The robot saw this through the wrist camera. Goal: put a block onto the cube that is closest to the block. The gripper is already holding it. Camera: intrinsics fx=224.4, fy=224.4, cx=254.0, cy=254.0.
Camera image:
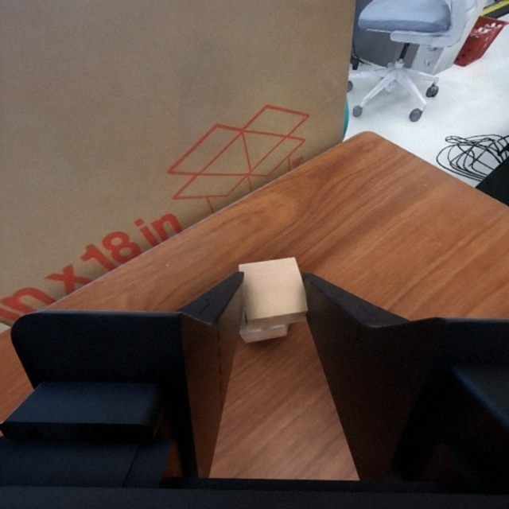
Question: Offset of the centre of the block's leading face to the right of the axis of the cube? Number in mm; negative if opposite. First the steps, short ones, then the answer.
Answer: Leading end at (270, 298), cube at (260, 306)
Gap along the axis ≈ 19.3 mm
Pushed straight on, it lands at (270, 309)
Its miss has a component of 10.2 px to the right
Scale that way ≈ 1.67 px/mm
Offset = 10.2 / 1.67 = 6.1 mm
Answer: 6.1

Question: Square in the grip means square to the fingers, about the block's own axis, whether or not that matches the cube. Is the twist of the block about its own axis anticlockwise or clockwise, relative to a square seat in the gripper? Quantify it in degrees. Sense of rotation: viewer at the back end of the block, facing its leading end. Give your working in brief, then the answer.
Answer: Across its leading end, its midline runs from (242, 303) to (297, 294)
Square in the fingers, that would run from (242, 298) to (298, 299)
So it's rolled about 10° anticlockwise
Answer: anticlockwise, 10°

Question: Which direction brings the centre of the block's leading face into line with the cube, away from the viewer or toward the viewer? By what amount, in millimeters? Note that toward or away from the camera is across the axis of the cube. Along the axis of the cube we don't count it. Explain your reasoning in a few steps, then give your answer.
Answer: Leading end at (270, 298), cube at (260, 306)
Gap along the axis ≈ 19.3 mm
Pushed straight on, it lands at (270, 309)
Its miss has a component of 4.4 px toward the viewer
Scale that way ≈ 1.65 px/mm
Offset = 4.4 / 1.65 = 2.7 mm
Answer: away, 2.7 mm

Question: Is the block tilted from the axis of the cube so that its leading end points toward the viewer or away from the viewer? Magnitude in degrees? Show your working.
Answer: If it were straight, the block would be seen about 19° from end-on
It's seen about 23° from end-on
Its back end leans 23 - 19 = 4° away from the viewer, so its leading end points toward the viewer
Answer: toward, 4°

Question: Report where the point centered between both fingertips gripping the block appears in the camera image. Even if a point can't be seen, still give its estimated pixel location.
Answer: (269, 282)

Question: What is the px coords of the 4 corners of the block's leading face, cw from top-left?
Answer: (239, 278), (290, 271), (305, 321), (246, 330)

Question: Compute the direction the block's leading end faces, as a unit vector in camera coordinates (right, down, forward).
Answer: [-0.02, 0.55, 0.83]

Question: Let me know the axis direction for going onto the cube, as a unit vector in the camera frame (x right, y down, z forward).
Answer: [0.07, 0.50, 0.86]

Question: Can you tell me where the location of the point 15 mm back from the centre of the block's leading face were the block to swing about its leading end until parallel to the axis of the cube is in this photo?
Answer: (270, 288)
